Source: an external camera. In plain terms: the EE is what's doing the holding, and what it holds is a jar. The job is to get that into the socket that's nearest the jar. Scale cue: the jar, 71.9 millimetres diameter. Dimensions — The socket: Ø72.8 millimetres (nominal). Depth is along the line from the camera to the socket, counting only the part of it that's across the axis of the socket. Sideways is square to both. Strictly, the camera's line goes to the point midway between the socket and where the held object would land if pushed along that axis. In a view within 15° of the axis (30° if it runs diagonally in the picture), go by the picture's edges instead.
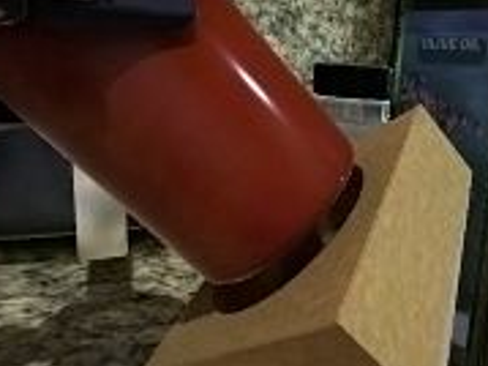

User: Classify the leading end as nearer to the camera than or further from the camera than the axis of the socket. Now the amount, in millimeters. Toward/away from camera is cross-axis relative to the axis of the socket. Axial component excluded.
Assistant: Unclear from this view: somewhere between 9 mm nearer and 4 mm further. I'd look again from closer, or from another side.
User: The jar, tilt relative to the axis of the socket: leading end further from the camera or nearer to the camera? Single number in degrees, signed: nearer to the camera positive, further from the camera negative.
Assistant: -0.9
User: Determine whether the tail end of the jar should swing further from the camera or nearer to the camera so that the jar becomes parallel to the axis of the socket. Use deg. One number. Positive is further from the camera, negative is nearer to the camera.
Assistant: 0.9
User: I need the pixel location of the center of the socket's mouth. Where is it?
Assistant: [286, 231]
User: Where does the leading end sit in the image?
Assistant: [284, 211]
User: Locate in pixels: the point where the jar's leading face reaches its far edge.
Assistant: [267, 195]
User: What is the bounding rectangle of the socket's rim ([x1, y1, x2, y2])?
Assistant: [212, 164, 363, 314]
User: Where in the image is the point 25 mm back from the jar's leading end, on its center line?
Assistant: [237, 164]
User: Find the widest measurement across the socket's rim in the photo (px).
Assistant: 202 px
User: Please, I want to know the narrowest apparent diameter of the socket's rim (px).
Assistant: 65 px
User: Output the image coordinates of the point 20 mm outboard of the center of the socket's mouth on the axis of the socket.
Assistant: [249, 194]
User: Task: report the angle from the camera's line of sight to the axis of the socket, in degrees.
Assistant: 71.3°
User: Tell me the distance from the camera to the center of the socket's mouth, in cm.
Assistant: 18.0 cm
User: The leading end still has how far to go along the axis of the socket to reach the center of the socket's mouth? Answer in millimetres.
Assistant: 6 mm
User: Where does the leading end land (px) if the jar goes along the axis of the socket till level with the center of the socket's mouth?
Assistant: [294, 222]
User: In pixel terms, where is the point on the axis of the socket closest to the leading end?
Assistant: [276, 221]
